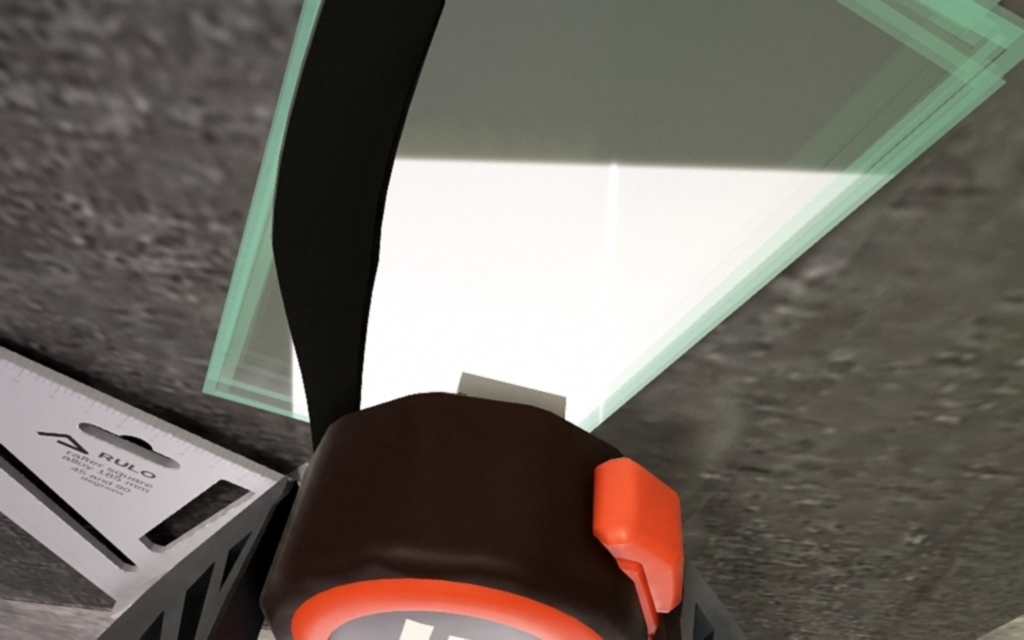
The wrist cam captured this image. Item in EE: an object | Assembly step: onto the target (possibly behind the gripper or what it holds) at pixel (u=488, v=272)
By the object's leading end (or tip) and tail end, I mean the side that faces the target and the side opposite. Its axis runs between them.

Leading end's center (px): (422, 349)
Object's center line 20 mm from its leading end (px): (396, 450)
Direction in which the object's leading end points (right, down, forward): [0.10, -0.70, 0.71]
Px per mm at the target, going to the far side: 3.6
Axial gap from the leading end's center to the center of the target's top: 22.7 mm
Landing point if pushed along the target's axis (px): (443, 248)
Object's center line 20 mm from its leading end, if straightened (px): (399, 459)

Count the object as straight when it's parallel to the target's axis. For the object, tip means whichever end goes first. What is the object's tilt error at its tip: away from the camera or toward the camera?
The tip is off by 7.0° away from the camera.

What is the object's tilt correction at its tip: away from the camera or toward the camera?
The tip needs 7.0° toward the camera.

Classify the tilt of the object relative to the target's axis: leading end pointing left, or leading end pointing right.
Right

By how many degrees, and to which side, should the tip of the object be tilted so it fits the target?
1.8° to the left

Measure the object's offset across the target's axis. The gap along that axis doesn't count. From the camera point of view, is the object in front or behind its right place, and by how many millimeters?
In front, 4.2 mm

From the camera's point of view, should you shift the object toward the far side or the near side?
The far side
